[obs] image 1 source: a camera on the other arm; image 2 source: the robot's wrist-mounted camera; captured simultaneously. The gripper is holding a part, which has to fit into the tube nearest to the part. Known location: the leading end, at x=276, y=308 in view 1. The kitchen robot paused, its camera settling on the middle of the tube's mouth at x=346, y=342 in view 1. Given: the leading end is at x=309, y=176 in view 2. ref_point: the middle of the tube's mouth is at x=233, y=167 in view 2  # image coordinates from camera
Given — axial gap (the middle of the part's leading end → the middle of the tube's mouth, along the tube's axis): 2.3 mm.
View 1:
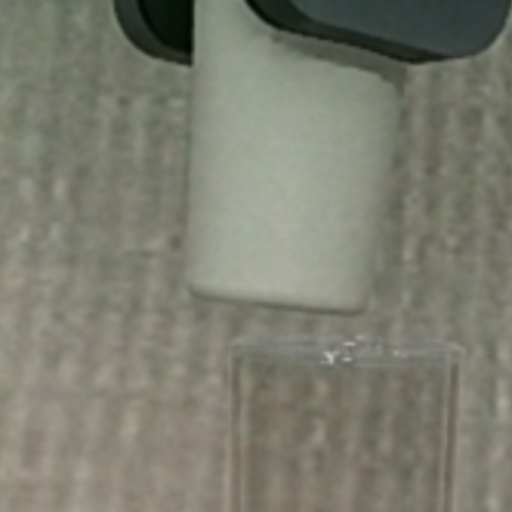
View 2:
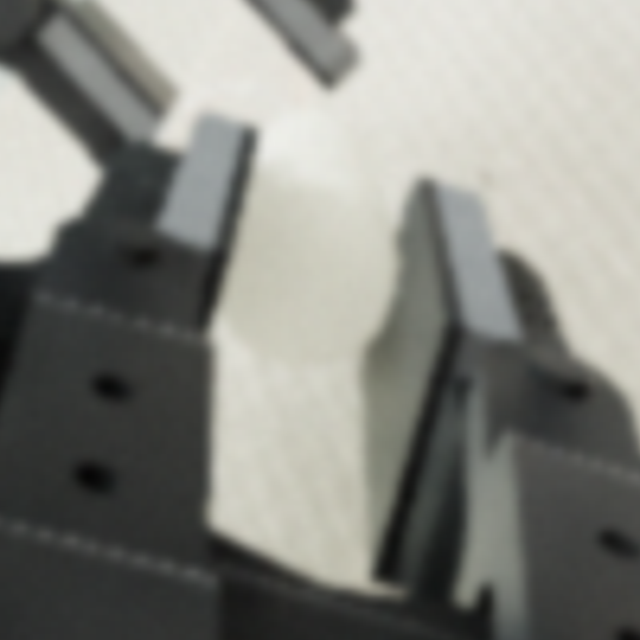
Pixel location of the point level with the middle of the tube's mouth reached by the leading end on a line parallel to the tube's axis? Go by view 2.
x=309, y=172
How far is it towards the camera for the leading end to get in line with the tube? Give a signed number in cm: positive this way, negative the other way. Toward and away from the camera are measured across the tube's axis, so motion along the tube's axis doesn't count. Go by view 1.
0.69
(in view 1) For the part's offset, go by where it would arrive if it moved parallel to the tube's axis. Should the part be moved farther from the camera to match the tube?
No
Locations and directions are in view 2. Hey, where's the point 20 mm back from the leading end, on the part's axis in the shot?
x=306, y=237
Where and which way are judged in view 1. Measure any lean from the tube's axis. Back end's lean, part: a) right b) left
a
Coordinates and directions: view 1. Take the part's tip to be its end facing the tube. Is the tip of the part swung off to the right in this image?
No.
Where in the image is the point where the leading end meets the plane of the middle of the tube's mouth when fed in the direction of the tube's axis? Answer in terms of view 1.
x=275, y=335
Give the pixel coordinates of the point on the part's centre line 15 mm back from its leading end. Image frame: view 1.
x=293, y=128
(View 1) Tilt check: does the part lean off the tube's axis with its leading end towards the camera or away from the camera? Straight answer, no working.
Towards
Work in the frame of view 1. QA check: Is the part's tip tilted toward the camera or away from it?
The tip is tilted 4.0° toward the camera.
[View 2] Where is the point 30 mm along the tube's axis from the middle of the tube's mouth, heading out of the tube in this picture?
x=217, y=229
